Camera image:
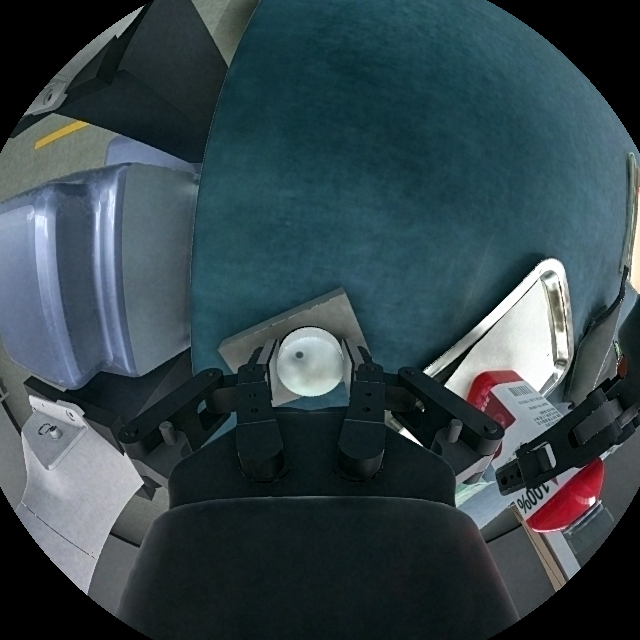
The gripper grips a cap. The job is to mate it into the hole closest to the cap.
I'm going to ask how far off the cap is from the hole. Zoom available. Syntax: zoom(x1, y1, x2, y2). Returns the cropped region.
zoom(220, 310, 350, 440)
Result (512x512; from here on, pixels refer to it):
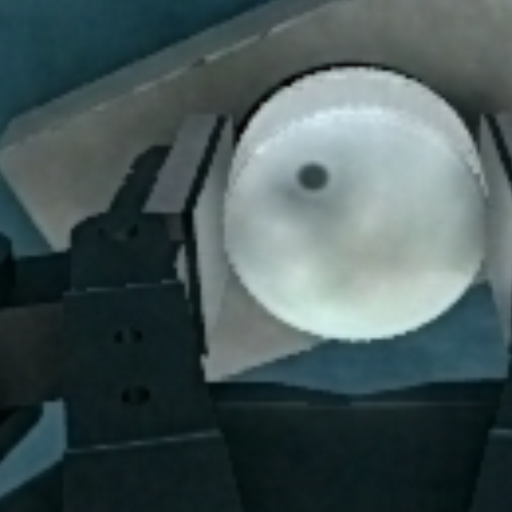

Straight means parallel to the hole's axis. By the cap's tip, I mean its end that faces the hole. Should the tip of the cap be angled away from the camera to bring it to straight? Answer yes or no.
no

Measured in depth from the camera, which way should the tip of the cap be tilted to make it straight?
Toward the camera
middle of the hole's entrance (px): [352, 176]
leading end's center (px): [355, 182]
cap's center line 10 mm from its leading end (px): [356, 210]
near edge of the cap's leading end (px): [351, 65]
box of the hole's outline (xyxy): [227, 62, 475, 277]
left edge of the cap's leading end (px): [232, 186]
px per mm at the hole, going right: 6.0
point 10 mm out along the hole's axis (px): [353, 207]
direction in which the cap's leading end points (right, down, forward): [-0.05, -0.30, 0.95]
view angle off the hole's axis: 30°
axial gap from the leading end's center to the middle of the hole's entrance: 2.7 mm
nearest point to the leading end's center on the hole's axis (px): [352, 184]
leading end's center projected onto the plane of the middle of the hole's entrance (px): [355, 174]
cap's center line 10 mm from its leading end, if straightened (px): [357, 214]
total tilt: 5°
